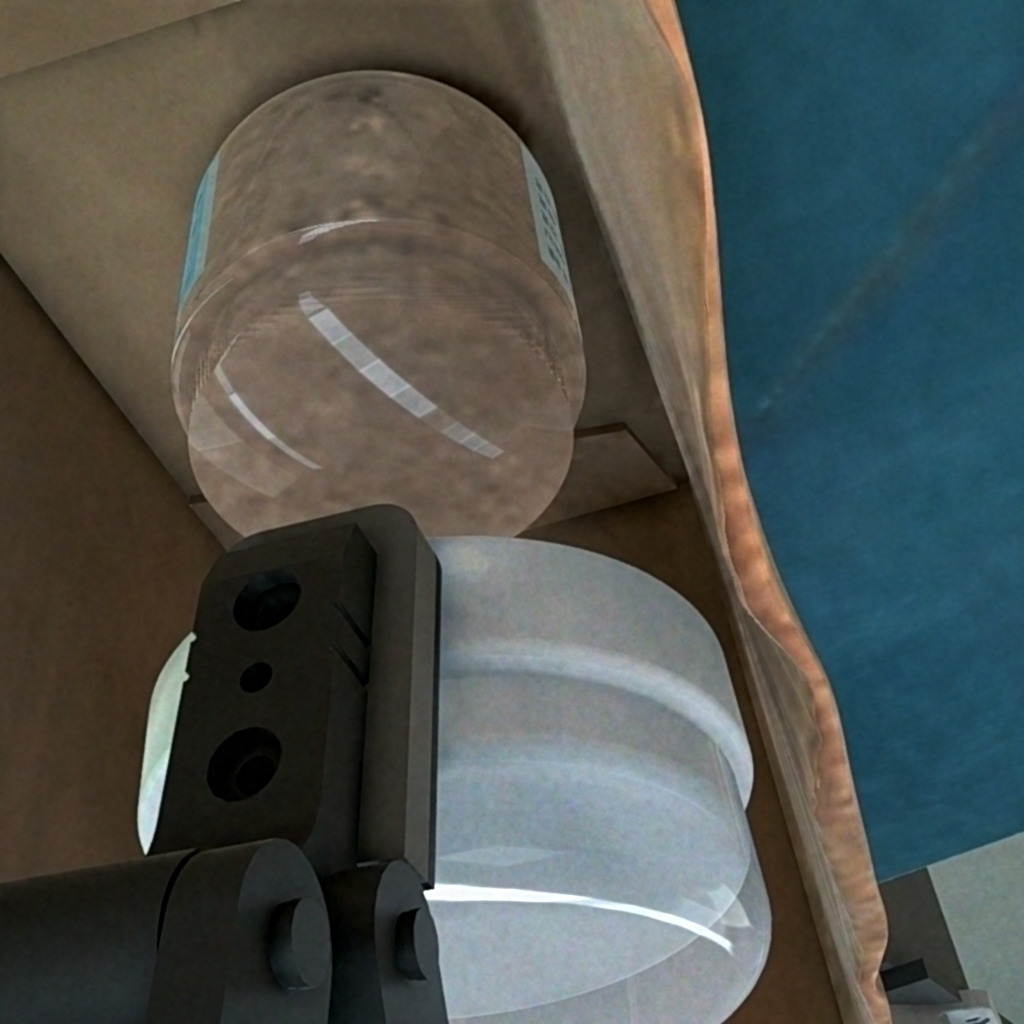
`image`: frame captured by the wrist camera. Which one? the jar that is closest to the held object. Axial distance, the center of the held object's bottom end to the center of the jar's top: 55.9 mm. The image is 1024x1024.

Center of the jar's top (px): [384, 455]
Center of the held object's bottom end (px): [445, 724]
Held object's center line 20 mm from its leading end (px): [457, 874]
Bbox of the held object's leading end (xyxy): [149, 535, 725, 860]
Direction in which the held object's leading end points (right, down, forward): [-0.11, -0.73, 0.67]
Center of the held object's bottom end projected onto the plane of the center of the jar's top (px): [426, 418]
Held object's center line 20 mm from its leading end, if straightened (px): [454, 875]
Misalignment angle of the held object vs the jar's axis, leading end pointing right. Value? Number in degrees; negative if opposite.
-1
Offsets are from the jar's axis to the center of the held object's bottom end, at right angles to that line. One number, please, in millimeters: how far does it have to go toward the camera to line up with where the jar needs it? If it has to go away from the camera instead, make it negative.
-8 mm
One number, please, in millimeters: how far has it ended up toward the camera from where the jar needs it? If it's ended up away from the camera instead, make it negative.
+8 mm
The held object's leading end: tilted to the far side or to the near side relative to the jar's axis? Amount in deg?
0°
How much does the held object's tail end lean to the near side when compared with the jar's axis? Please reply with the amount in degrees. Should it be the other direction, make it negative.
0
